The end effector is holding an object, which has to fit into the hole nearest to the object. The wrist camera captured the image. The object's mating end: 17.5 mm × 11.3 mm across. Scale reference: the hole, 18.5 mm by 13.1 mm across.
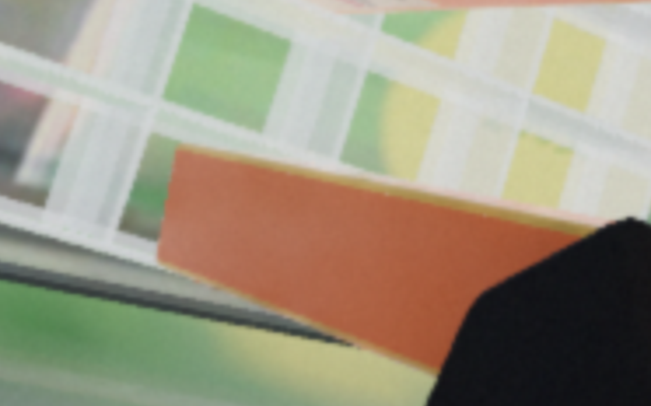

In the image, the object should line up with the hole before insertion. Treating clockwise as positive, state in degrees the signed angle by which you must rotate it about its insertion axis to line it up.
+9°
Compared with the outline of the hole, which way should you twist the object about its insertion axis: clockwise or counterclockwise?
Twist it clockwise.
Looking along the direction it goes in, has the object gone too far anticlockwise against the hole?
Yes
